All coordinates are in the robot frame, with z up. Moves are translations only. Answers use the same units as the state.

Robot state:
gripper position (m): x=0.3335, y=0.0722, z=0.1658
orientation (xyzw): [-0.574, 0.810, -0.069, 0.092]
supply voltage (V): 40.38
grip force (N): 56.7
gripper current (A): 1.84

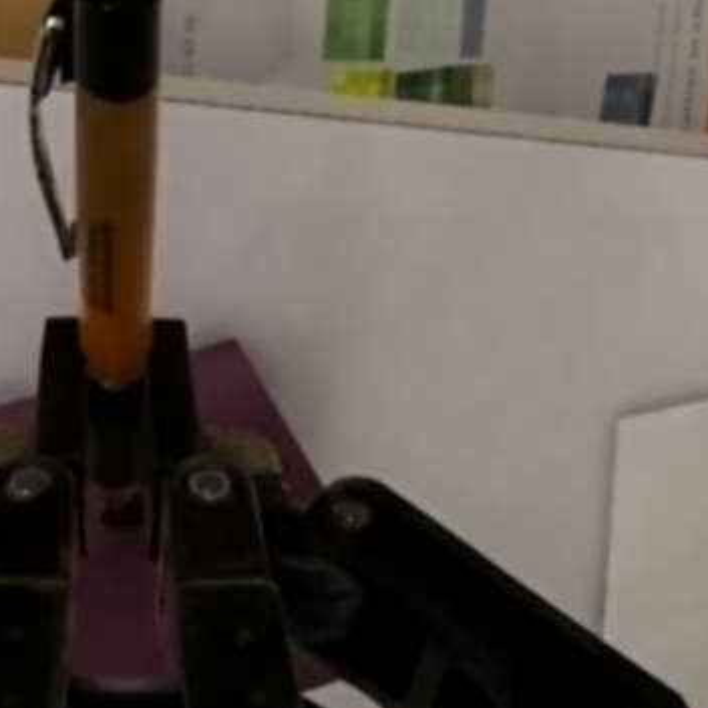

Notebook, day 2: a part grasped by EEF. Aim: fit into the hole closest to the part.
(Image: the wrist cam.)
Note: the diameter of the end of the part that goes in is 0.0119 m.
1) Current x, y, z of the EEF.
x=0.3335, y=0.0722, z=0.1658
